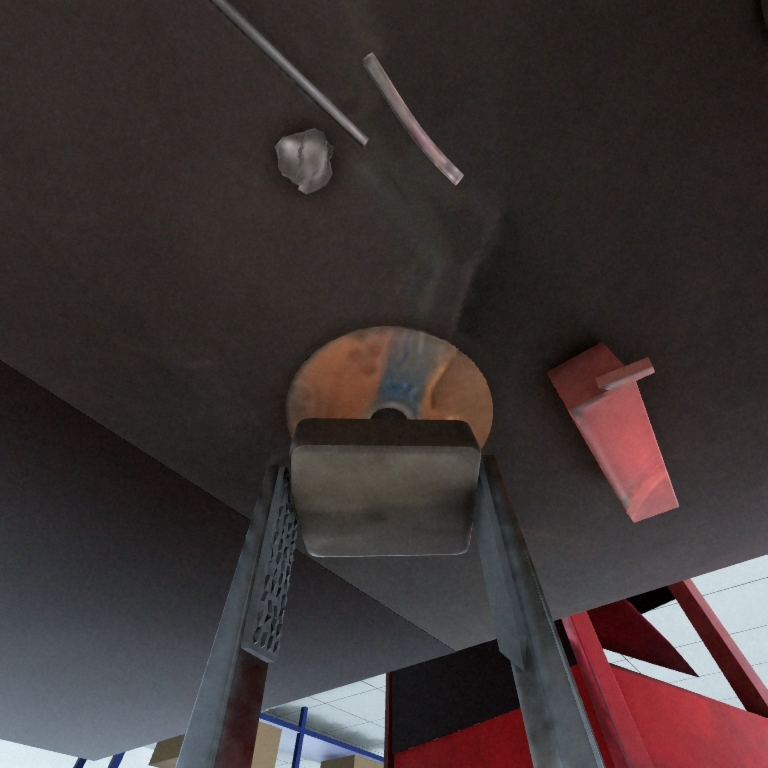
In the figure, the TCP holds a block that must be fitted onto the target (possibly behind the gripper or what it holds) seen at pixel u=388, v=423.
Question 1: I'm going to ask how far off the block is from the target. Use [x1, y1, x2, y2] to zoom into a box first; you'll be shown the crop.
[220, 220, 590, 590]
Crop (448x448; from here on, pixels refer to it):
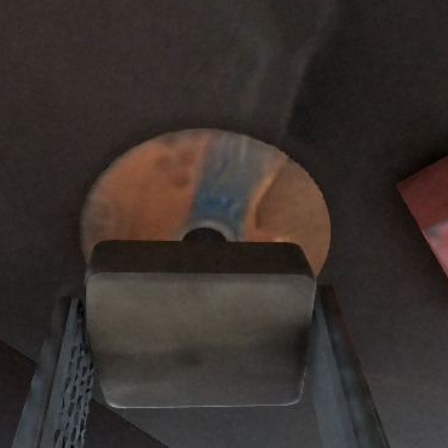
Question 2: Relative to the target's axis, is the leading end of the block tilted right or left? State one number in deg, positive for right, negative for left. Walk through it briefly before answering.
Leading end at [197, 313]
10 mm back along its center line: [197, 341]
If it were straight, that would be at [196, 340]
The difference has a component of 1.0 px right
At about 3.52 px/mm, that's 1.0 / 3.52 = 0.3 mm
Its back end leans asin(0.3 / 10) = 2° that way, so its leading end points left
Final answer: -2
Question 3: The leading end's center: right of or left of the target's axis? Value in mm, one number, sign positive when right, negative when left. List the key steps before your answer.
Leading end at [197, 313], target at [204, 246]
Gap along the axis ≈ 32.0 mm
Pushed straight on, it lands at [199, 247]
Its miss has a component of 4.3 px left
Scale that way ≈ 2.72 px/mm
Offset = 4.3 / 2.72 = 1.6 mm
Final answer: -1.6
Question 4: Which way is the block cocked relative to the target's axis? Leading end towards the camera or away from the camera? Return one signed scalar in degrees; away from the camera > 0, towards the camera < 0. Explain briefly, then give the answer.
If it were straight, the block would be seen about 48° from end-on
It's seen about 49° from end-on
Its back end leans 49 - 48 = 1° away from the camera, so its leading end points towards the camera
Final answer: -1
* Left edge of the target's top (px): [79, 243]
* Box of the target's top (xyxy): [79, 131, 330, 330]
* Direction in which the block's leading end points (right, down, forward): [-0.01, -0.55, 0.83]
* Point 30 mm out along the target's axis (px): [203, 308]
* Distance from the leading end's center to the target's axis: 1.6 mm
